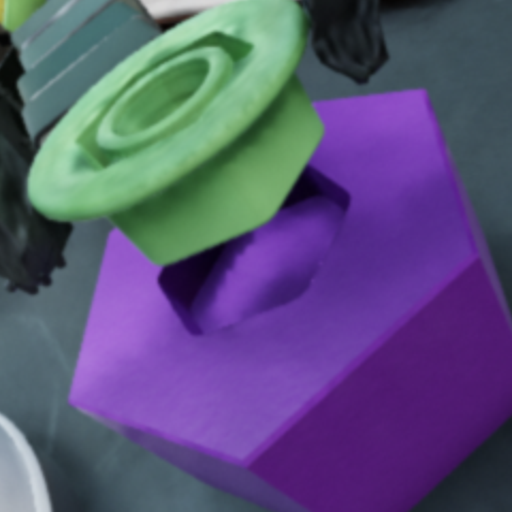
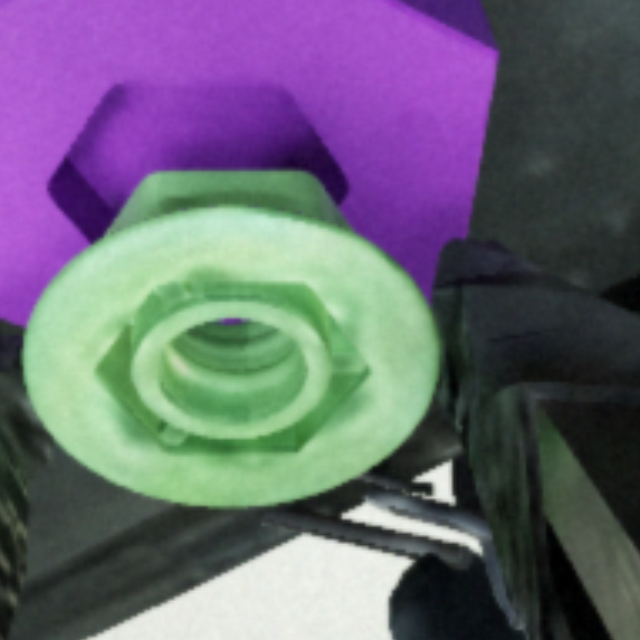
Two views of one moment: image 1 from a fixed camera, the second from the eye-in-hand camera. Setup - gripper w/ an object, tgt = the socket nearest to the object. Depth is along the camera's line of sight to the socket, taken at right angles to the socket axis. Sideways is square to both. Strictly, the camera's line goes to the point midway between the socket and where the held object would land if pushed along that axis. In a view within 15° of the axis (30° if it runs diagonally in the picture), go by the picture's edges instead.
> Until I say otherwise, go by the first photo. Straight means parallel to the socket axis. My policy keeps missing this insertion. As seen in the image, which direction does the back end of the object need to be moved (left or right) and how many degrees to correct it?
Left, 2 degrees

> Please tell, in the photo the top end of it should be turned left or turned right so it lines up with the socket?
left

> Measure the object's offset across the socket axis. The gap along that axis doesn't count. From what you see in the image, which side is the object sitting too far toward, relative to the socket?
The right

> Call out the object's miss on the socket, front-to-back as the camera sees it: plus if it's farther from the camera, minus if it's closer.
-2.1 mm

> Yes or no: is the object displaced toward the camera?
Yes

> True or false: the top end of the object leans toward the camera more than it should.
False

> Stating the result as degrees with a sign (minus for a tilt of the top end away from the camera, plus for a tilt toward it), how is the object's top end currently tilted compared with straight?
-3°
